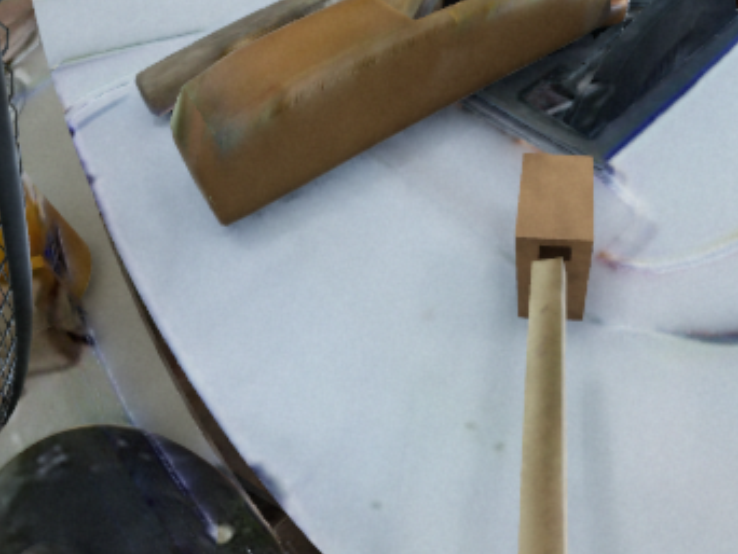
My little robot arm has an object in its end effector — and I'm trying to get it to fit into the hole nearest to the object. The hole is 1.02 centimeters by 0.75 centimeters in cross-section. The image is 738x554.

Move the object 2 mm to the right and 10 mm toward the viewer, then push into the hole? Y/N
No. That move goes the wrong way. Tilt the object's rear end 11° away from the viewer, pivoting on its leading end. Twist it 15° clockwise, as seen from its rear end. Move the object 2 mm to the right and 10 mm away from the viewer. Then push it straight in.
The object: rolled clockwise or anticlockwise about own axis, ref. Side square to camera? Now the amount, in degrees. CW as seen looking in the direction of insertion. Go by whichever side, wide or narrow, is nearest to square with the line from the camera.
Unclear from this view: somewhere between 1° clockwise and 29° anticlockwise. I'd look again from closer, or from another side.
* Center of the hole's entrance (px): [555, 253]
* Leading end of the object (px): [549, 266]
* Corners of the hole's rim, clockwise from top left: [538, 245], [572, 246], [571, 261], [538, 259]
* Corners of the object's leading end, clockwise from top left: [531, 261], [562, 256], [566, 271], [536, 276]
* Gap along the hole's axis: 12 mm
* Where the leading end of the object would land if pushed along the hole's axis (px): [550, 234]
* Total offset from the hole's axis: 10 mm
